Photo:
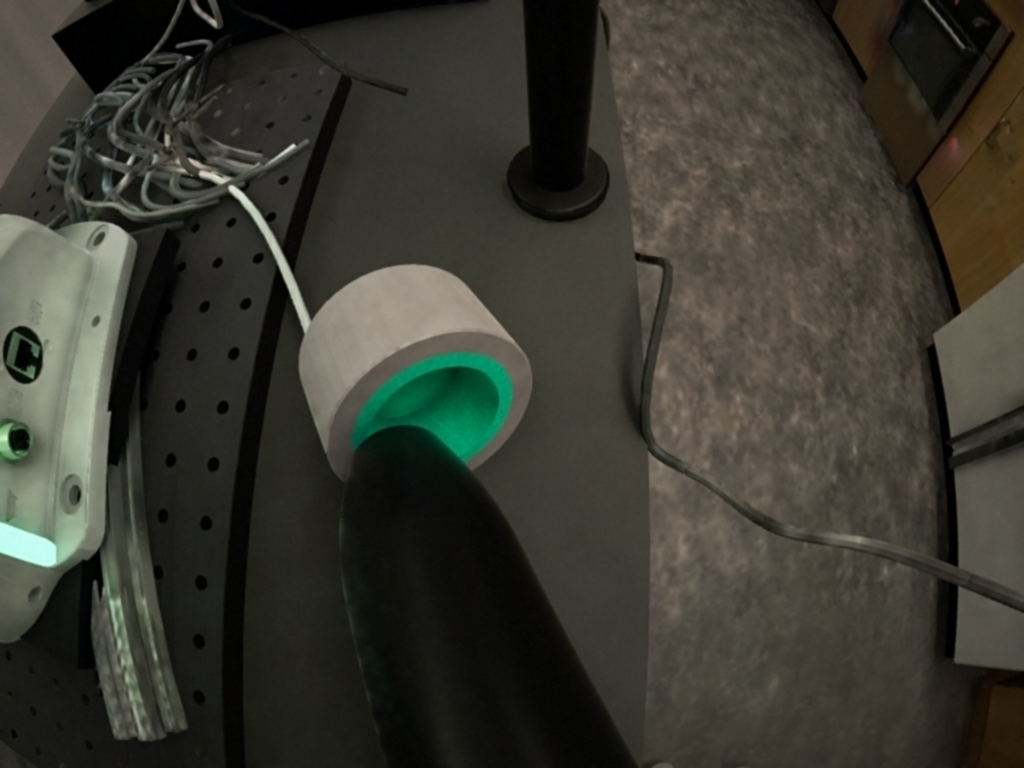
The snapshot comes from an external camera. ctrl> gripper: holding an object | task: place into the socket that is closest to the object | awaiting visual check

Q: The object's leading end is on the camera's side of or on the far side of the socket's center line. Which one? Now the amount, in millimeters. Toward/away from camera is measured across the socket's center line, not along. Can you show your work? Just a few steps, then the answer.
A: Leading end at (397, 459), socket at (435, 423)
Gap along the axis ≈ 4.0 mm
Pushed straight in, it lands at (391, 448)
Its miss has a component of 1.0 px away from the camera
Scale that way ≈ 2.37 px/mm
Offset = 1.0 / 2.37 = 0.4 mm
Answer: 0.4 mm to the far side
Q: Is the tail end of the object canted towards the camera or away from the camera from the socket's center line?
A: Towards
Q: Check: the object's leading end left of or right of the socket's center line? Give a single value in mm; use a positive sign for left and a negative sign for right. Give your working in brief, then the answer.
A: Leading end at (397, 459), socket at (435, 423)
Gap along the axis ≈ 4.0 mm
Pushed straight in, it lands at (391, 448)
Its miss has a component of 50.7 px left
Scale that way ≈ 3.78 px/mm
Offset = 50.7 / 3.78 = 13.4 mm
Answer: 13.4
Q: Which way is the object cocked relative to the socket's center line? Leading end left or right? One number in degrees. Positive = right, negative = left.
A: 6
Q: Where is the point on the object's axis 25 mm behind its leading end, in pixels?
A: (420, 533)
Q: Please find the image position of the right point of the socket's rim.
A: (498, 390)
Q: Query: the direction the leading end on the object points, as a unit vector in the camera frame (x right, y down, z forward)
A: [-0.36, -0.56, 0.75]
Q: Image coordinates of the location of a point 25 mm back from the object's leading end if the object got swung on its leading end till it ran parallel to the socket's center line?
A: (436, 536)
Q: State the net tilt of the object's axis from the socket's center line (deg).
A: 12
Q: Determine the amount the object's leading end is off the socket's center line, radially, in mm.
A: 13.4
